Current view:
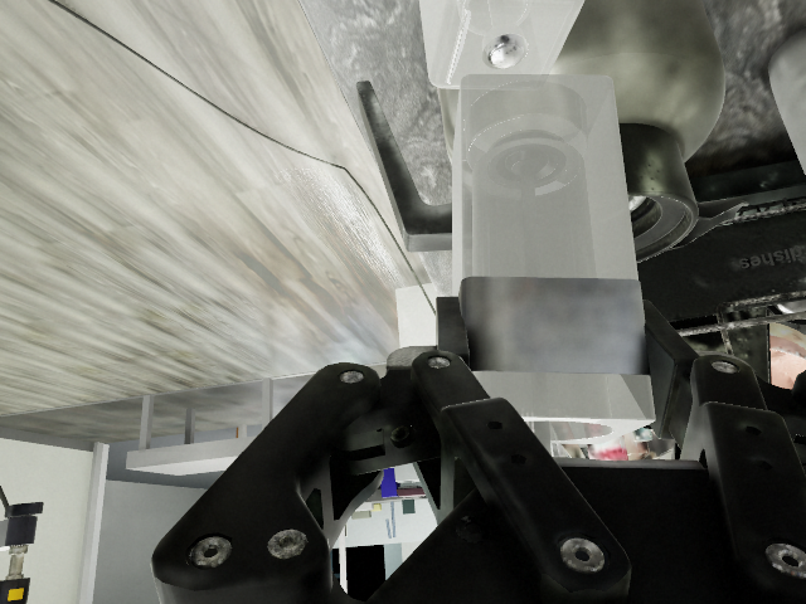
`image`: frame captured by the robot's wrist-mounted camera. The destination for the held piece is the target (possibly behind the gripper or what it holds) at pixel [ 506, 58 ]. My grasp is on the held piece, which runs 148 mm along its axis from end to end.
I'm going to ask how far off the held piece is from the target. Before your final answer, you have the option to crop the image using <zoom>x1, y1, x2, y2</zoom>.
<zoom>410, 0, 680, 270</zoom>
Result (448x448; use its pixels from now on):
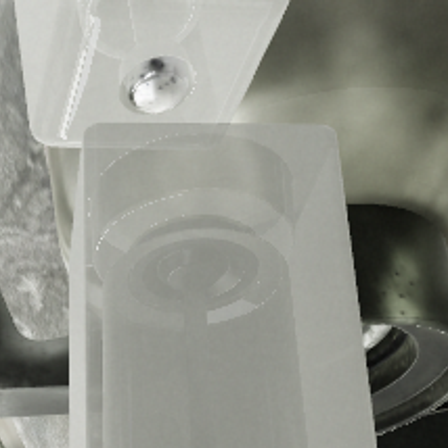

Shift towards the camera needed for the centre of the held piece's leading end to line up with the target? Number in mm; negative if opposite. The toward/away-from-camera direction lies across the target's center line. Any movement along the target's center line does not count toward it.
4.4

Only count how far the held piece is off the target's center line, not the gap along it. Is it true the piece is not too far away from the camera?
No

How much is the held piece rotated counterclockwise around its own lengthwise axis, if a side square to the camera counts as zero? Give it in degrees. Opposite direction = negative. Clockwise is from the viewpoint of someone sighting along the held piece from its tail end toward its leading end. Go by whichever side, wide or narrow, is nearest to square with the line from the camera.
-12

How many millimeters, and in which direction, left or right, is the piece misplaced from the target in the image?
1.9 mm, right

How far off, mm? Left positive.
-1.9 mm
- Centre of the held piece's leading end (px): (188, 202)
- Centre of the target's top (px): (159, 97)
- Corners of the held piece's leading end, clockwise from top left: (83, 119), (341, 121), (273, 270), (67, 267)
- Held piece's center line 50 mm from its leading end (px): (201, 421)
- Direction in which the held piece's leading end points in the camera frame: [0.03, -0.93, 0.36]
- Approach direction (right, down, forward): [-0.08, -0.93, 0.37]
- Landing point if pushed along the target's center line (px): (170, 109)
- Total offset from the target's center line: 4.8 mm
